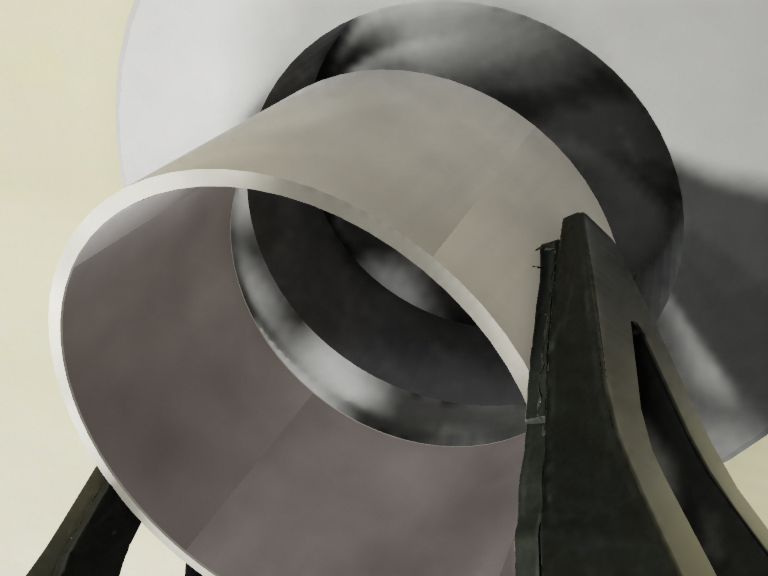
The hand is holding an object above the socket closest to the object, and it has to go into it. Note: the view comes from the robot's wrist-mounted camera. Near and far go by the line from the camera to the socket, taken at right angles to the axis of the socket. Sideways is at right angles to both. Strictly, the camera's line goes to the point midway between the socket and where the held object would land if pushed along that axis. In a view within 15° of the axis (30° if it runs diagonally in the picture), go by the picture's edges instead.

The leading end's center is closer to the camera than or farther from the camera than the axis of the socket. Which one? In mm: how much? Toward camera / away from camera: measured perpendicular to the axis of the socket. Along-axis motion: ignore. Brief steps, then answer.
Leading end at [404, 283], socket at [447, 230]
Gap along the axis ≈ 3.7 mm
Pushed straight in, it lands at [409, 274]
Its miss has a component of 56.5 px farther from the camera
Scale that way ≈ 4.46 px/mm
Offset = 56.5 / 4.46 = 12.7 mm
So: farther, 12.7 mm

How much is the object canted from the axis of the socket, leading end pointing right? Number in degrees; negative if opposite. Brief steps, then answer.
Leading end at [404, 283]
30 mm back along its center line: [334, 370]
If it were straight, that would be at [347, 379]
The difference has a component of 15.7 px left
At about 6.29 px/mm, that's 15.7 / 6.29 = 2.5 mm
Its back end leans asin(2.5 / 30) = 5° that way, so its leading end points right
So: +5

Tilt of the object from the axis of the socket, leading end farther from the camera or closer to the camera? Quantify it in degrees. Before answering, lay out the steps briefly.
Leading end at [404, 283]
30 mm back along its center line: [334, 370]
If it were straight, that would be at [347, 379]
The difference has a component of 0.9 px closer to the camera
At about 4.56 px/mm, that's 0.9 / 4.56 = 0.2 mm
Its back end leans asin(0.2 / 30) = 0° that way
So: 0°
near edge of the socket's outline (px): [563, 33]
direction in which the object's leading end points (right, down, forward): [0.39, -0.46, 0.80]
